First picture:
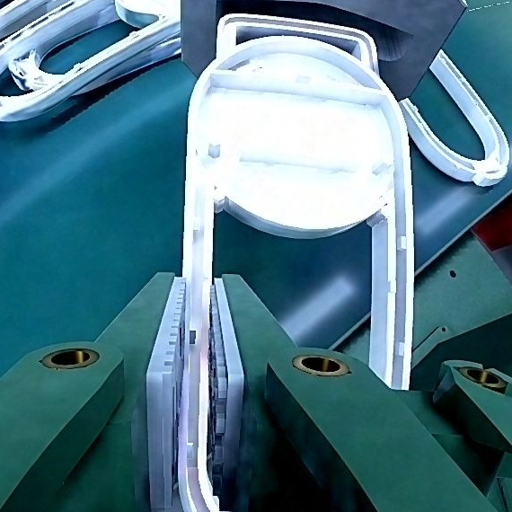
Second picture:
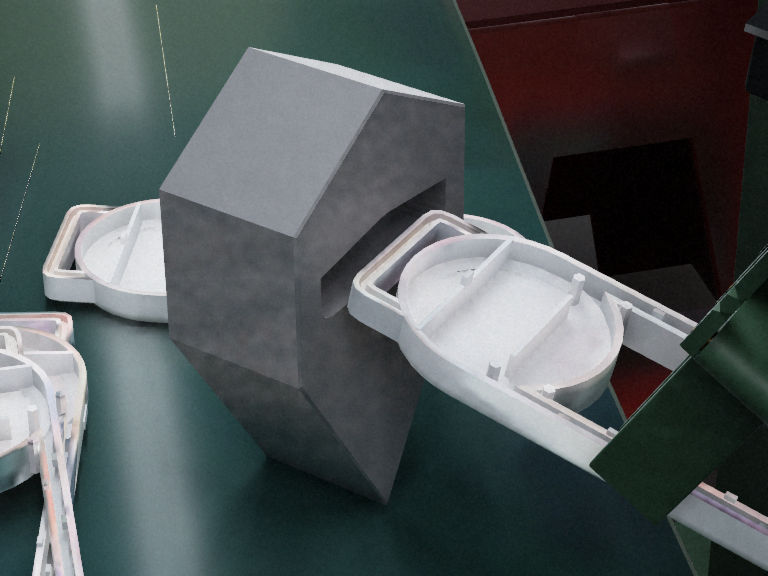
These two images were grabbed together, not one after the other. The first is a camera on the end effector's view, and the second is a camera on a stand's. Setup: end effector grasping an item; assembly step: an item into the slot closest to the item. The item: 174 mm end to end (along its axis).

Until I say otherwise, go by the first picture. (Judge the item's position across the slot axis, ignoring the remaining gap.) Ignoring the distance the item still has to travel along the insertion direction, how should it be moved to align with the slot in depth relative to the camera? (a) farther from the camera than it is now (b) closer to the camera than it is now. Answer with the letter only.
a

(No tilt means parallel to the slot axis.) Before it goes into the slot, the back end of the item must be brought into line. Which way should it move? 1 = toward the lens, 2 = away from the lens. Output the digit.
1

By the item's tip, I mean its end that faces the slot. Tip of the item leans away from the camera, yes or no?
No

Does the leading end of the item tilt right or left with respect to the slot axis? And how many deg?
right, 1.0°

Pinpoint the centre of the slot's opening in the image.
(315, 25)

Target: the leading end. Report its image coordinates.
(295, 28)

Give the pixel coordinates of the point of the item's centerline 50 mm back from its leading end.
(300, 160)

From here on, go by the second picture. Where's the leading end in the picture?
(387, 257)

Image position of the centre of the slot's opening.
(385, 243)

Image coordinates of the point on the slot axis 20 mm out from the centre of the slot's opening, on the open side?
(444, 264)

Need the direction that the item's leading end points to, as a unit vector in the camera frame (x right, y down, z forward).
[-0.84, -0.45, 0.31]

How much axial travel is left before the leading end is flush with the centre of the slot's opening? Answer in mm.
6 mm

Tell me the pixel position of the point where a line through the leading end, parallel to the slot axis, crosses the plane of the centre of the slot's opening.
(371, 251)

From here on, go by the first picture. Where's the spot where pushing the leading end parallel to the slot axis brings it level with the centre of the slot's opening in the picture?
(294, 19)

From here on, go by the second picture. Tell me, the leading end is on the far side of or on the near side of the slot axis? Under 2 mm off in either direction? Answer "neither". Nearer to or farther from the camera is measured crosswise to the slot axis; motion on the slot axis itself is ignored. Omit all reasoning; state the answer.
near side
